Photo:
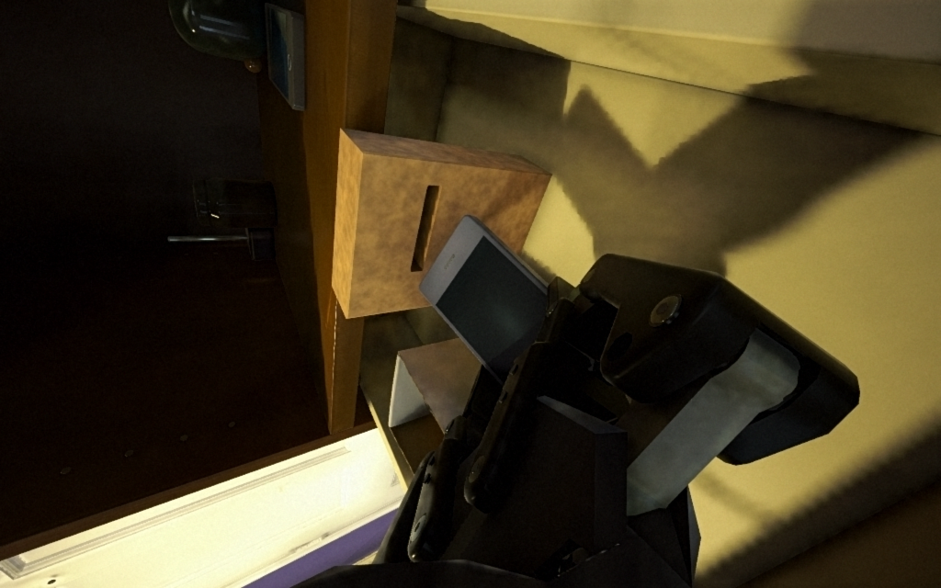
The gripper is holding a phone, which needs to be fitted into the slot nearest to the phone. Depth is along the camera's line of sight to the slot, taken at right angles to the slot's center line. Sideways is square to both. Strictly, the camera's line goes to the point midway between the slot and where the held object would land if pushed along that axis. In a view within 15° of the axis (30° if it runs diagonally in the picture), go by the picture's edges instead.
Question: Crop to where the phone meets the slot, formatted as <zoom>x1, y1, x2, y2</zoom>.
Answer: <zoom>370, 110, 630, 370</zoom>
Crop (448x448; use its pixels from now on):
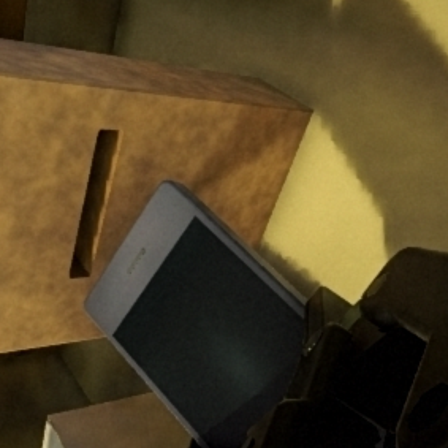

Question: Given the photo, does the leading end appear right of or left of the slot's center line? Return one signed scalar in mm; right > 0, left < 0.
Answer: 0.5

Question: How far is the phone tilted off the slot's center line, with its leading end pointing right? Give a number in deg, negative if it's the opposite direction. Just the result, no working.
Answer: -3

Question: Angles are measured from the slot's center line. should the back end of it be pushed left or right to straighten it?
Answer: left

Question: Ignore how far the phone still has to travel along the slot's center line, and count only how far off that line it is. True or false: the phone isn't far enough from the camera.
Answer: False

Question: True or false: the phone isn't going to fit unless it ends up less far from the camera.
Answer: True

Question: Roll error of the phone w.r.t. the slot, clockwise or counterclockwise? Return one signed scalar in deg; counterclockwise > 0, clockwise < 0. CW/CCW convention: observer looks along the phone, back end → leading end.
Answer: -17

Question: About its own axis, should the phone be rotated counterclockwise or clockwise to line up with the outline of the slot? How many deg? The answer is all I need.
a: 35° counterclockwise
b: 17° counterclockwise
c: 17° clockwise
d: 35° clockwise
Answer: b

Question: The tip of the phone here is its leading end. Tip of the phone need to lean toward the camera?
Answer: No
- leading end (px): [126, 243]
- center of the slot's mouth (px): [94, 209]
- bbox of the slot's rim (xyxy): [67, 128, 123, 278]
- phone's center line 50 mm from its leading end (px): [234, 355]
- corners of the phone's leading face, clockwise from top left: [163, 176], [176, 179], [94, 302], [79, 303]
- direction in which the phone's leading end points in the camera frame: [-0.64, -0.68, 0.35]
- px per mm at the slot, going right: 3.1
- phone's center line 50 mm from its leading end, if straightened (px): [213, 343]
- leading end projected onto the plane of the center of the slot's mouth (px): [107, 221]
